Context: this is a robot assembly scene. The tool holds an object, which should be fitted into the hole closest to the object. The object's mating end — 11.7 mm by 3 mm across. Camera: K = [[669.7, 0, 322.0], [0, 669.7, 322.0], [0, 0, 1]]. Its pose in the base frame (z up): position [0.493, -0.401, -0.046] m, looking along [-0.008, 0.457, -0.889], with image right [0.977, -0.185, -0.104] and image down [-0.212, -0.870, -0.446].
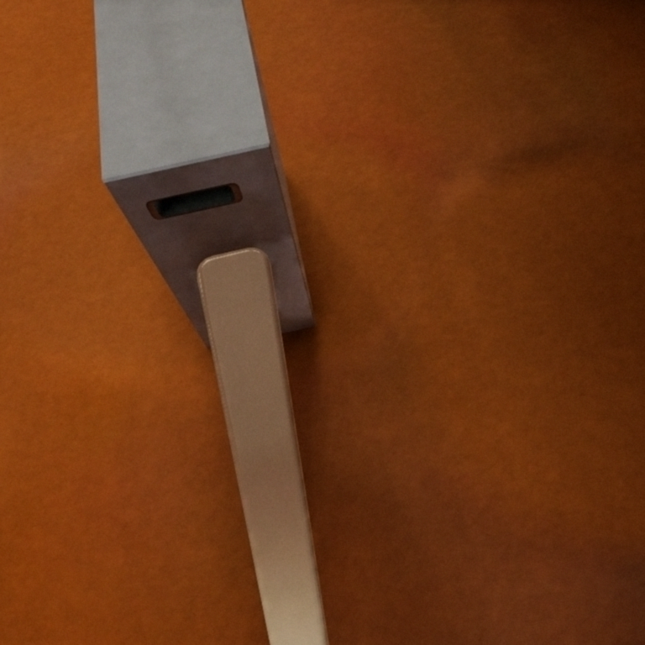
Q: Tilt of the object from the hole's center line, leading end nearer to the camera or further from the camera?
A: Nearer
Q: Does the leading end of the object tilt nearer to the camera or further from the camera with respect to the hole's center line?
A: Nearer
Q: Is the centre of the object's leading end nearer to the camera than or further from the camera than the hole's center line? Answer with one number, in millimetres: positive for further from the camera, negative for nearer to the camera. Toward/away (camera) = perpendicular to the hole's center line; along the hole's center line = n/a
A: 0.2
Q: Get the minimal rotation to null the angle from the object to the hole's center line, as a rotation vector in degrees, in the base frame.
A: [-4, 0, -1]
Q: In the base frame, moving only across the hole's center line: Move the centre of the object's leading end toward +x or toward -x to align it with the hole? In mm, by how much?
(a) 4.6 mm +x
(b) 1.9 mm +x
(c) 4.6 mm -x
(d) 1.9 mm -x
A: c
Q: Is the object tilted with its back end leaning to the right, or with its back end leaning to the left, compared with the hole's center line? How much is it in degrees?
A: Right, 1.4 degrees
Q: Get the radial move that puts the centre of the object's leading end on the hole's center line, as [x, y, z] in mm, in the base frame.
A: [-4.6, 0.0, 0.9]
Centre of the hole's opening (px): (195, 201)
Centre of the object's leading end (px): (231, 254)
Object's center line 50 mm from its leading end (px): (288, 580)
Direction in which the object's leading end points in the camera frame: [-0.21, -0.89, 0.40]
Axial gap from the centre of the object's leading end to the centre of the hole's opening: 11.4 mm
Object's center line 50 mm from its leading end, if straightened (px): (279, 579)
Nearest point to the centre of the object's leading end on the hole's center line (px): (202, 257)
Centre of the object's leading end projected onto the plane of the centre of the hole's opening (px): (222, 199)
